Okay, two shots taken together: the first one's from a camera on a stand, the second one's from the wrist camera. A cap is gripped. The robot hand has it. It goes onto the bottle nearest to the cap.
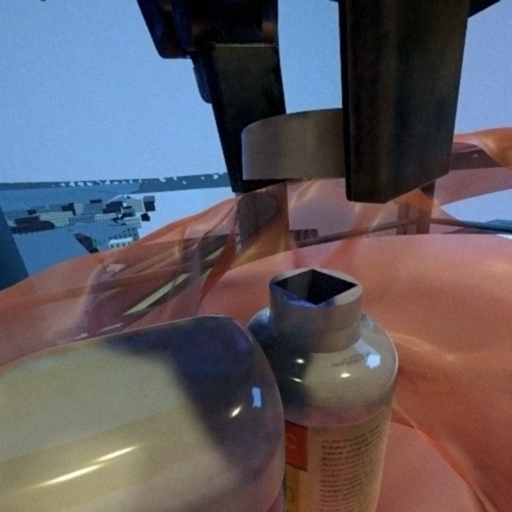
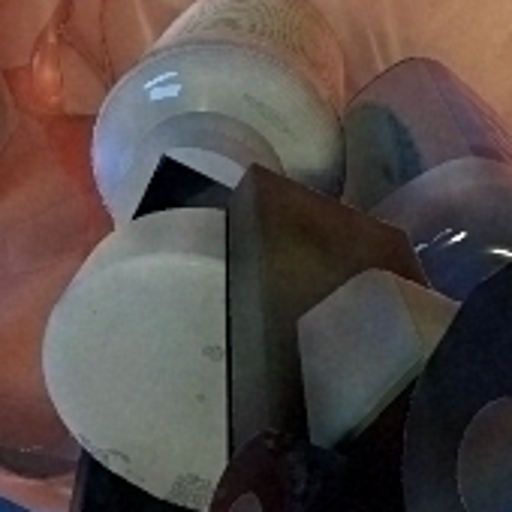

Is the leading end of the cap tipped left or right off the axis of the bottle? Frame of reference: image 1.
left

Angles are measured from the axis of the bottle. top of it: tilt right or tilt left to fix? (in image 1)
left

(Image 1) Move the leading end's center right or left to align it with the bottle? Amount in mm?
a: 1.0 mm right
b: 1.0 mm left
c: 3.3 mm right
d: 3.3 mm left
b

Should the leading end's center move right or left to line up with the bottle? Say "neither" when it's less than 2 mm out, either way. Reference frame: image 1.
neither
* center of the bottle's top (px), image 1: x=313, y=284
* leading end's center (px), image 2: x=211, y=338
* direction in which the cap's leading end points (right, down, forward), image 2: [0.28, -0.42, 0.86]
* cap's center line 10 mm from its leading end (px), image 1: x=321, y=135
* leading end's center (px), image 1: x=318, y=177
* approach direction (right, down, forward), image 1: [0.06, 0.95, 0.31]

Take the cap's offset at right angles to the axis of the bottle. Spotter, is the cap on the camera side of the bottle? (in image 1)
Yes

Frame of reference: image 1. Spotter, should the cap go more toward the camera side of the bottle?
No

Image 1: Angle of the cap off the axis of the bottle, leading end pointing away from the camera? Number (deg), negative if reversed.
-1
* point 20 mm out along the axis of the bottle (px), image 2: x=166, y=286
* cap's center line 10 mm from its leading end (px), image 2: x=194, y=391
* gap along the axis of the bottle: 35.2 mm
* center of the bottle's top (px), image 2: x=191, y=223
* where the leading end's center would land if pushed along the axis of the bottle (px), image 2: x=245, y=209
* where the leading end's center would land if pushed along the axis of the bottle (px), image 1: x=316, y=298
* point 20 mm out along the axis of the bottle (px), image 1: x=314, y=227
